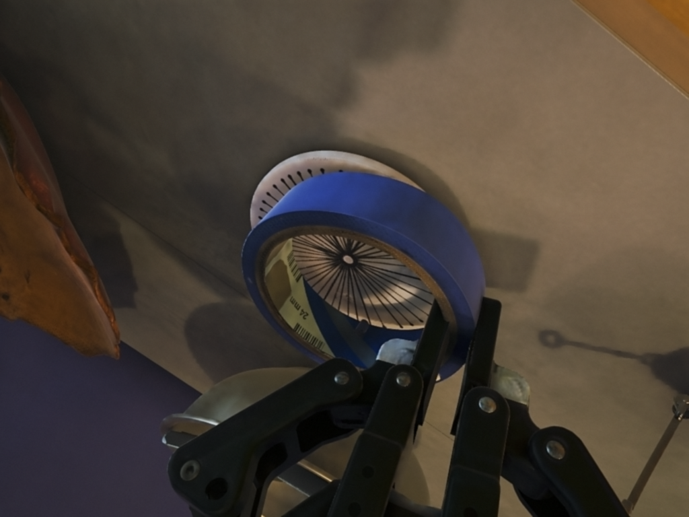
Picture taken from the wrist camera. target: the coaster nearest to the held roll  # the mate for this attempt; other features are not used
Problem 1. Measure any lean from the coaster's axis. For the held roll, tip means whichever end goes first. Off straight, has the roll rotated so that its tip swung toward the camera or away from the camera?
Away from the camera
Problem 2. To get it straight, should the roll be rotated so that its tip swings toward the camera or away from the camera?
Toward the camera
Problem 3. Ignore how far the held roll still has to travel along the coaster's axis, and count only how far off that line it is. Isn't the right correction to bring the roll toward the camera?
No
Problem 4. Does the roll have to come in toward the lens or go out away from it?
out
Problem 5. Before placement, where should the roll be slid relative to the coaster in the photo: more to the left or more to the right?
It should be slid more to the left.
